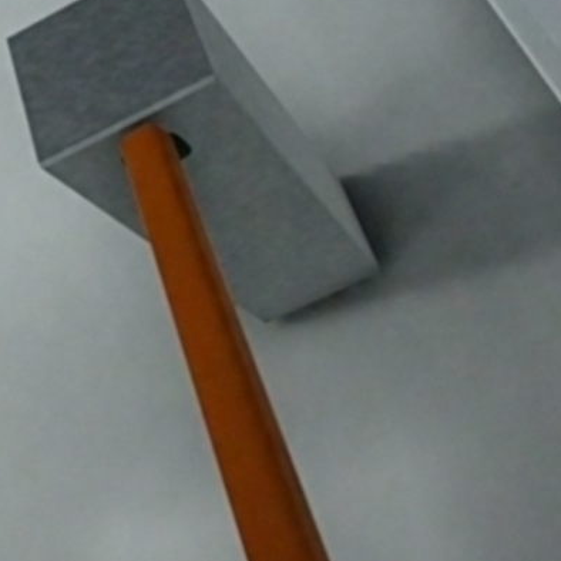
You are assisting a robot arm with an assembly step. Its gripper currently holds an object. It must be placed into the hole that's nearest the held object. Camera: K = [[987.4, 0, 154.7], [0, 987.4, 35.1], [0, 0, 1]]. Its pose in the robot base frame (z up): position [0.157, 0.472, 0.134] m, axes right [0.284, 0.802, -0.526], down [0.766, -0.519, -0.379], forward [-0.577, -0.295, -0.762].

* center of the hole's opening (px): (156, 154)
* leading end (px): (144, 136)
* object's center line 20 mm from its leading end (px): (216, 348)
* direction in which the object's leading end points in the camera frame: [-0.29, -0.76, 0.59]
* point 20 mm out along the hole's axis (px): (225, 355)
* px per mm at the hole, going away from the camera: 5.1
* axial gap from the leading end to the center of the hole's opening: 1.2 mm
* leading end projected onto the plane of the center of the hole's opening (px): (140, 125)
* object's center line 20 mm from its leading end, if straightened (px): (215, 349)
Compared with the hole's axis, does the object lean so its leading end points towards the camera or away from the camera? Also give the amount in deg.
0.8 degrees away
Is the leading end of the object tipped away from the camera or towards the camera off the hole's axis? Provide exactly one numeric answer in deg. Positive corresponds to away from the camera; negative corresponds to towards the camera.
0.8
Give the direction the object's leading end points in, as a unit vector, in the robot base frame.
[-1.00, -0.01, -0.01]
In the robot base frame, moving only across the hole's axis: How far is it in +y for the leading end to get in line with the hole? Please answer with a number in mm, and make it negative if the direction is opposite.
-2.0
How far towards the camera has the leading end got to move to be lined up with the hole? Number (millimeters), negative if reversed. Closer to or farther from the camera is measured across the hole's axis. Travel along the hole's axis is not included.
-6.2
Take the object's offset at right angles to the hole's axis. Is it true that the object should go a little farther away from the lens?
Yes
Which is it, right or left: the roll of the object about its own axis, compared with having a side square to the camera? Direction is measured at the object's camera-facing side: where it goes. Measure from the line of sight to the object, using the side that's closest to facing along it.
left
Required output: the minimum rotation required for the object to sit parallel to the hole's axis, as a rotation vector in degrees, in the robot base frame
[0, 1, 0]
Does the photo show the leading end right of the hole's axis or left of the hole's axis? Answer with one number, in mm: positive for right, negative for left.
-0.6
